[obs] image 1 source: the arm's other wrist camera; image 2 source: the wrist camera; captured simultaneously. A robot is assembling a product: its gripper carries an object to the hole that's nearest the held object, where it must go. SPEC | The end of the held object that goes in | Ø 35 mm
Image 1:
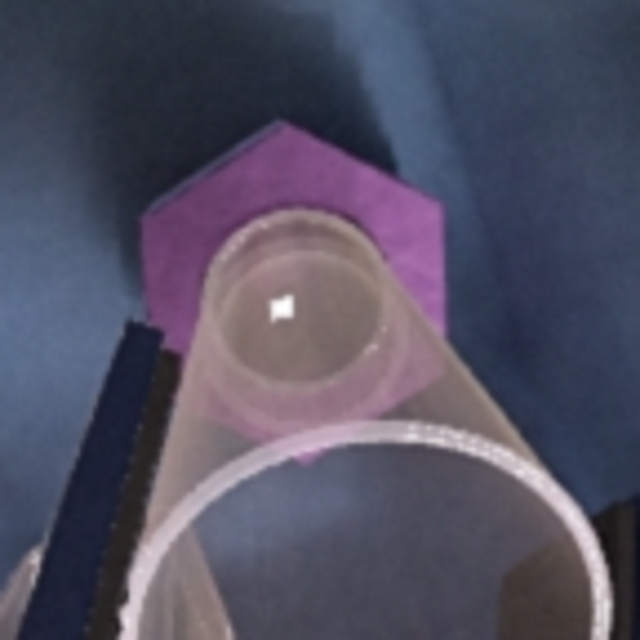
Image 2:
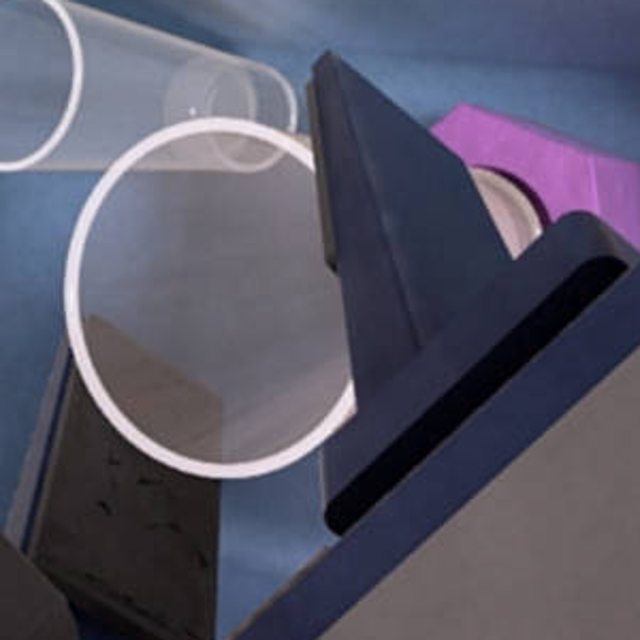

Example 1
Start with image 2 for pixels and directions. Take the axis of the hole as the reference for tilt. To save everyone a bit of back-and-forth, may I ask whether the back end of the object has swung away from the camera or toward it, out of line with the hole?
Toward

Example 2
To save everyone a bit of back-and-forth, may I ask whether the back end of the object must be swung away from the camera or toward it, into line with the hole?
Away

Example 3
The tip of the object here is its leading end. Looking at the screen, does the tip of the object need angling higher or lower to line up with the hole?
Lower
